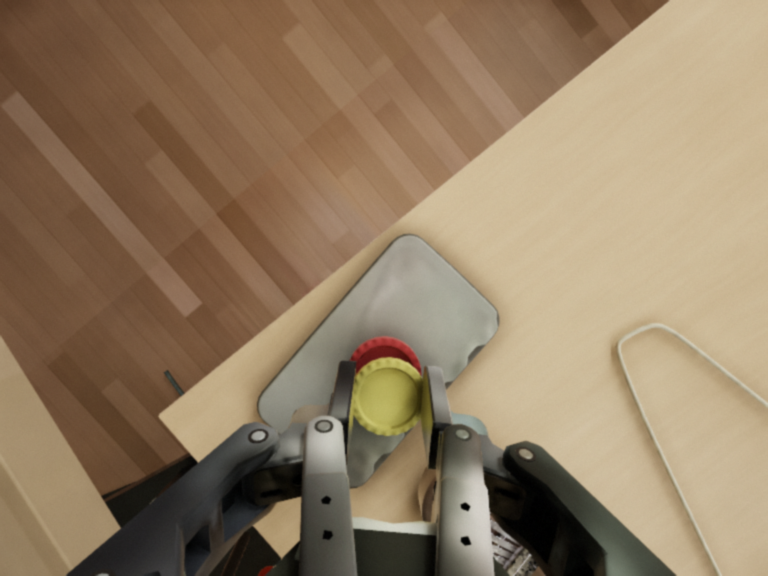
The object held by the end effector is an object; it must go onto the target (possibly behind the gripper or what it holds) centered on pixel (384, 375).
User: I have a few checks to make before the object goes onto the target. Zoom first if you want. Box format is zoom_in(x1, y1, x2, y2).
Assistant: zoom_in(300, 280, 520, 500)
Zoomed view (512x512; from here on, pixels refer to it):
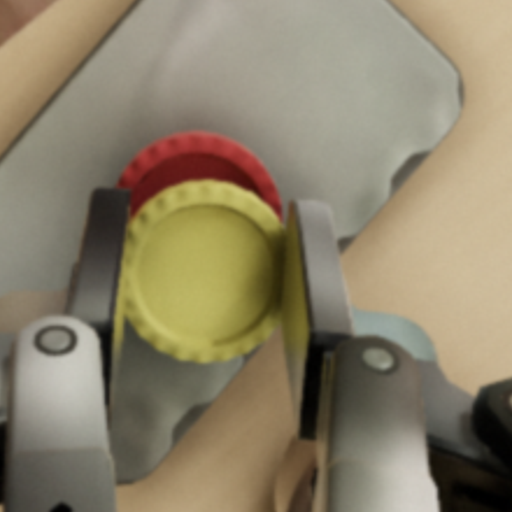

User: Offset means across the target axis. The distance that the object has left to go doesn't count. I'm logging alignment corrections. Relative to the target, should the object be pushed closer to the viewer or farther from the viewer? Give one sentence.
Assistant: It should be pushed closer to the viewer.

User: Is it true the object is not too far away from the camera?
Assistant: No

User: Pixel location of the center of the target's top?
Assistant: [196, 223]

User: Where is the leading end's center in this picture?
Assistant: [204, 265]

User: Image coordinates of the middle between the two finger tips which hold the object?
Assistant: [207, 237]

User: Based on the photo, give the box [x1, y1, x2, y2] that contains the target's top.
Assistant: [108, 137, 282, 308]

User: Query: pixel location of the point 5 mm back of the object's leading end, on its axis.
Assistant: [205, 274]

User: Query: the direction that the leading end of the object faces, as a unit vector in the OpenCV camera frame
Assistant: [-0.02, -0.07, 1.00]

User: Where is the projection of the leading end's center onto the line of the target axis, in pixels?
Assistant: [196, 223]

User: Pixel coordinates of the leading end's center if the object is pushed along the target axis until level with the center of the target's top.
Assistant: [204, 264]

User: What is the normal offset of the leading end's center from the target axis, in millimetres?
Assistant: 7.9 mm
